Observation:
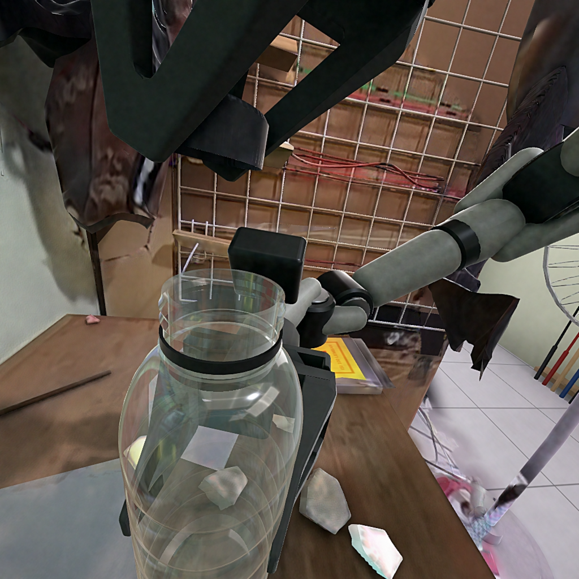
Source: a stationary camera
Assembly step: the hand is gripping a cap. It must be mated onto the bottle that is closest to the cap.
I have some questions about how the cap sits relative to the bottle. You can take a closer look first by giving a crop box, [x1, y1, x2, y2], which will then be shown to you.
[80, 70, 370, 360]
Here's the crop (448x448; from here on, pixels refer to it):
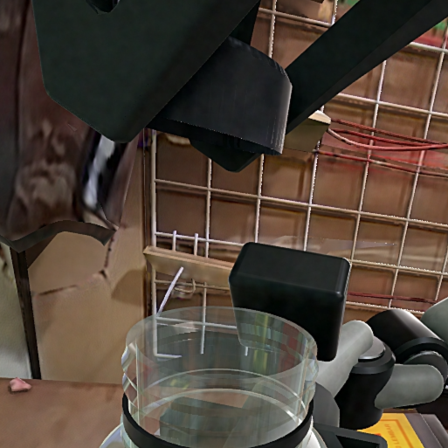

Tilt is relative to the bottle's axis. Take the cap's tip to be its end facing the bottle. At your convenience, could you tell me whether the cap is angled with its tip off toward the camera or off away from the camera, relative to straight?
Toward

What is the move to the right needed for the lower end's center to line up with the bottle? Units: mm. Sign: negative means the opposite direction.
9.4

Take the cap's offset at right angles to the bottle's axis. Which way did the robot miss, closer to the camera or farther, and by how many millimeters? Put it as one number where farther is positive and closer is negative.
+19.1 mm

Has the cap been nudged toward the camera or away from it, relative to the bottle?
Away from it

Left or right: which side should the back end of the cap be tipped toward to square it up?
Left
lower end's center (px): (186, 132)
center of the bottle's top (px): (227, 337)
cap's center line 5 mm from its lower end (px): (189, 104)
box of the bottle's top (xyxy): [125, 305, 316, 383]
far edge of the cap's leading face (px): (190, 139)
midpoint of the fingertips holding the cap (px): (163, 145)
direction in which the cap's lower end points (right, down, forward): [-0.20, 0.92, 0.32]

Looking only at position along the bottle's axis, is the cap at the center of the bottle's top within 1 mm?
no
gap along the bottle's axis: 36.2 mm
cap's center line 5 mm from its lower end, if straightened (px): (187, 104)
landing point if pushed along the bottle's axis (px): (183, 302)
